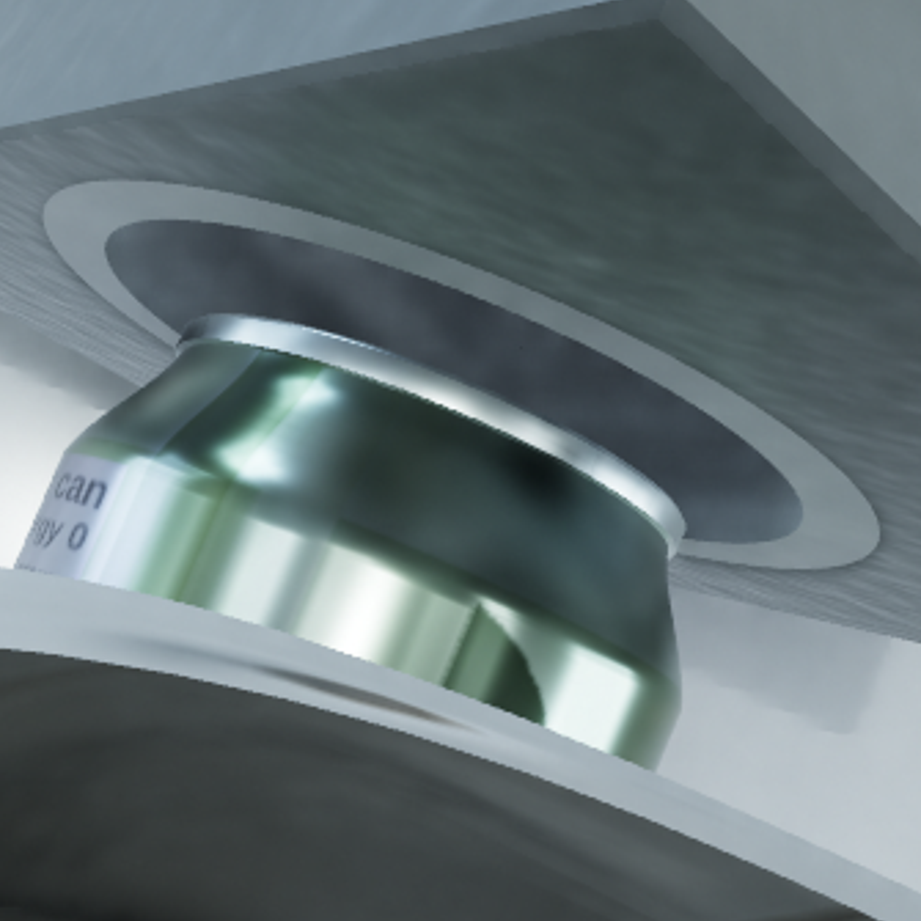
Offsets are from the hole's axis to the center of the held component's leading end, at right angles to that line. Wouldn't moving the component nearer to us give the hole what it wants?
Yes
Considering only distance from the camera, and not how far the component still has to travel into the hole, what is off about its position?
It is too far from the camera
